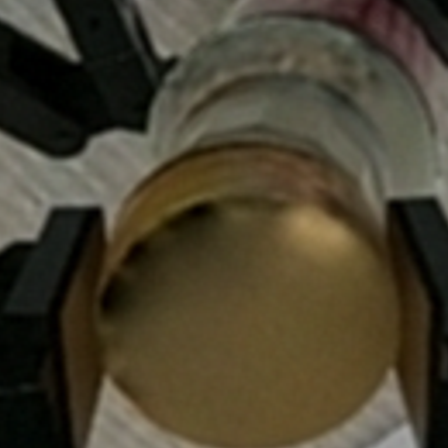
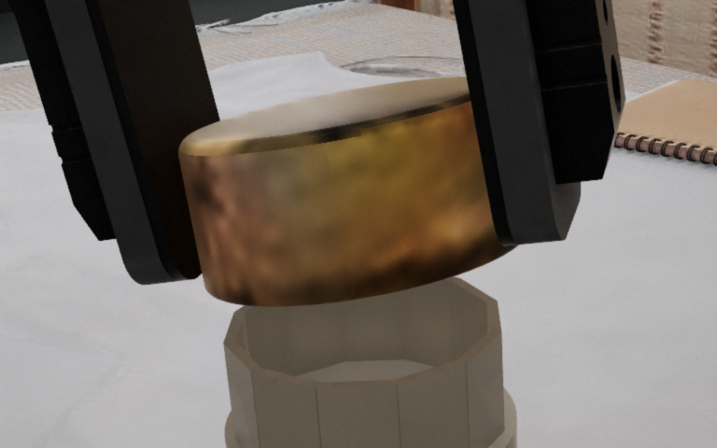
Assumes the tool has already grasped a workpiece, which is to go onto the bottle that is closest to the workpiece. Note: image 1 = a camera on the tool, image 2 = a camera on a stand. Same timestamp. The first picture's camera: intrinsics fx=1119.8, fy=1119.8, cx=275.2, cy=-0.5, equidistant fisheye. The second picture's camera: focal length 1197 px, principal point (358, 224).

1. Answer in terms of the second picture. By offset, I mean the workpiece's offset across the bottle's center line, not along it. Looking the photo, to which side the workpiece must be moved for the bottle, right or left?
Left
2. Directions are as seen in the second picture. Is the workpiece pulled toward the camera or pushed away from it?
pushed
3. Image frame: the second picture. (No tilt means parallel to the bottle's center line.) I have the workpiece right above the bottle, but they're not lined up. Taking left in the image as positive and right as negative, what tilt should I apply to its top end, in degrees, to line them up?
-6°
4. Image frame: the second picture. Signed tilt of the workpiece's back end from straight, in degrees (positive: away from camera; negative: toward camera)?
+8°
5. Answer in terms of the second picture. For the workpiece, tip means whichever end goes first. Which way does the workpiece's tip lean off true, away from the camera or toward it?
Toward
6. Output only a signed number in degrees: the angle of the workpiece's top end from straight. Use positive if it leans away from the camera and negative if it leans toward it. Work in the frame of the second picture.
8
